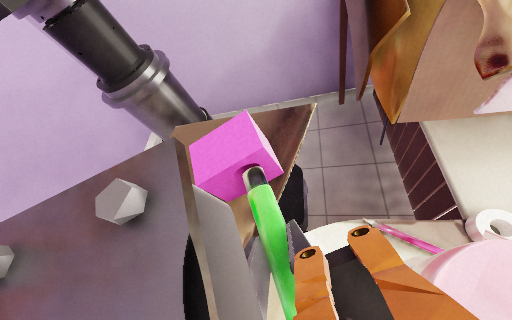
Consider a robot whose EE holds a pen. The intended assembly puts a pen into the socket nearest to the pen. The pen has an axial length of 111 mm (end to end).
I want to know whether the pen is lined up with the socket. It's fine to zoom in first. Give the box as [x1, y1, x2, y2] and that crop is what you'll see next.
[190, 130, 330, 270]
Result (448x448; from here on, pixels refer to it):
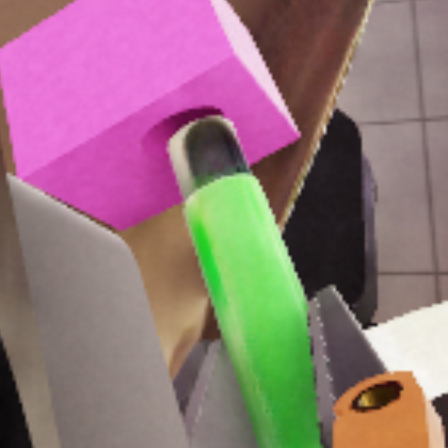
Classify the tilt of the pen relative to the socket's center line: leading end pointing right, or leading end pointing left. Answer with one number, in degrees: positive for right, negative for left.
1
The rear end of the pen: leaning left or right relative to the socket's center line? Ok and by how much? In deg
1 deg left
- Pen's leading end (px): (197, 132)
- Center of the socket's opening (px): (182, 132)
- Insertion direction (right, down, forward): [-0.32, -0.75, 0.58]
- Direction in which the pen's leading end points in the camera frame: [-0.29, -0.75, 0.59]
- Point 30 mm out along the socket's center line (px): (218, 228)
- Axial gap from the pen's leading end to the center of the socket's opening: 1 mm
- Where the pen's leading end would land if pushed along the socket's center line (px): (197, 130)
